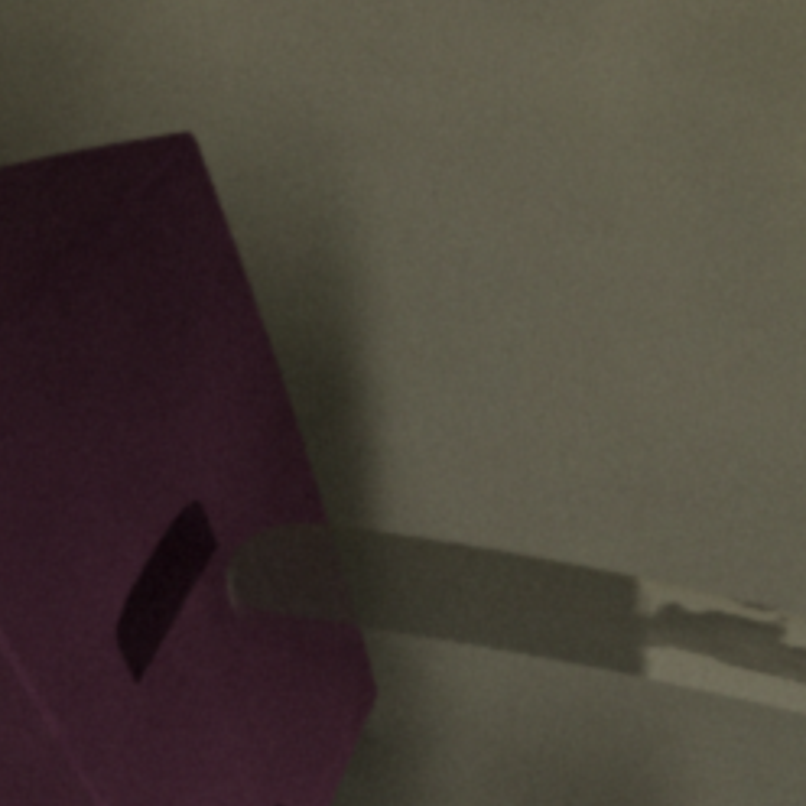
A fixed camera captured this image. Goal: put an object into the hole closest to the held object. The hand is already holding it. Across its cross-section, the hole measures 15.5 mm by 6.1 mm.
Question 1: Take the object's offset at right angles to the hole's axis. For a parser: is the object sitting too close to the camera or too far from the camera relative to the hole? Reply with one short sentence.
It is too far from the camera.
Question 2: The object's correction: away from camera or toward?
Toward the camera.
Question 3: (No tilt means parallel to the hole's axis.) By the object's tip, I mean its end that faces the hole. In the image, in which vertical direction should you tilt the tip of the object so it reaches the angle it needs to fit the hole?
Down
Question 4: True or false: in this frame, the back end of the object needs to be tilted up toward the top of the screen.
True
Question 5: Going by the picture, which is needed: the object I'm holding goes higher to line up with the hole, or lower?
lower
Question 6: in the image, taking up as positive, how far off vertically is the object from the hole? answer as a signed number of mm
+1.9 mm
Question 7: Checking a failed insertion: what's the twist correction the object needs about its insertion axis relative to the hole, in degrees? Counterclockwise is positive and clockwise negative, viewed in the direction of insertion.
9°
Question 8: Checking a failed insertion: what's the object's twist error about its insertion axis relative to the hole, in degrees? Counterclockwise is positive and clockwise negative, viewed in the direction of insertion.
-9°
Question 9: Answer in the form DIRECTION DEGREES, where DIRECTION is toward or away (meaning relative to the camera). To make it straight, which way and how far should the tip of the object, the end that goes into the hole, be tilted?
away 4
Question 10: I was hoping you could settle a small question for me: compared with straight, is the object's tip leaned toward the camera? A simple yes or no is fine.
Yes
